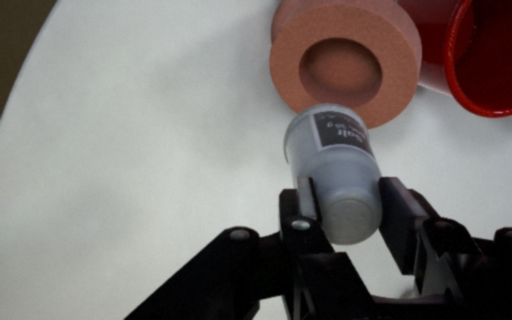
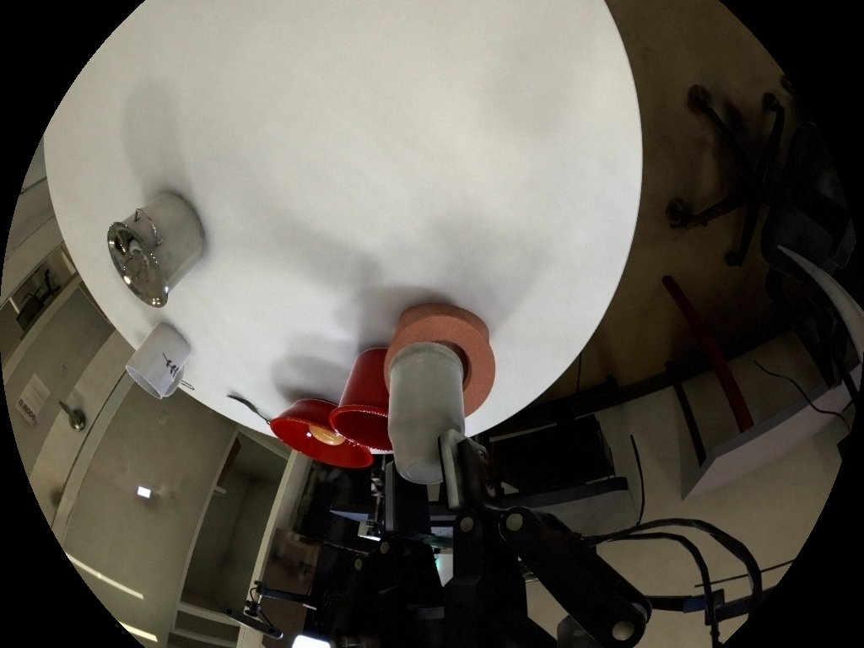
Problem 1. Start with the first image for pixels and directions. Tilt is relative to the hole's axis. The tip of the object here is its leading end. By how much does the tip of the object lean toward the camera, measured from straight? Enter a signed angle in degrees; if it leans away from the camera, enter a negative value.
-24°
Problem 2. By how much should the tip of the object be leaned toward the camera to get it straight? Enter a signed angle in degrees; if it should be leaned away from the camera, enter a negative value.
24°
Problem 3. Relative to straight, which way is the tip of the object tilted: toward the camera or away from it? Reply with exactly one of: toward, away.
away
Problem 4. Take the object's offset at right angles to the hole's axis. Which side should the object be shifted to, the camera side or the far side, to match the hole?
The camera side, 13.4 mm.
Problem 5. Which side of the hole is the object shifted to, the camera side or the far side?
The far side, 13.4 mm.
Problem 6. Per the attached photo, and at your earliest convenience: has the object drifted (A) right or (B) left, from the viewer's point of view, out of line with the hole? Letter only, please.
A
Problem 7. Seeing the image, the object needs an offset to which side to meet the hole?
The left
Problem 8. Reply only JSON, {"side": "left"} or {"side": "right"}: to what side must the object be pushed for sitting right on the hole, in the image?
{"side": "left"}
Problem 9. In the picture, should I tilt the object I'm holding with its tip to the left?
No
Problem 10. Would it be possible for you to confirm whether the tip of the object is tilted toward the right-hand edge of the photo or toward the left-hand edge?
It is tilted toward the left-hand edge.
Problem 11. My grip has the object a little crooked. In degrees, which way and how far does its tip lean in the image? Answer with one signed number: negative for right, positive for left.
14°
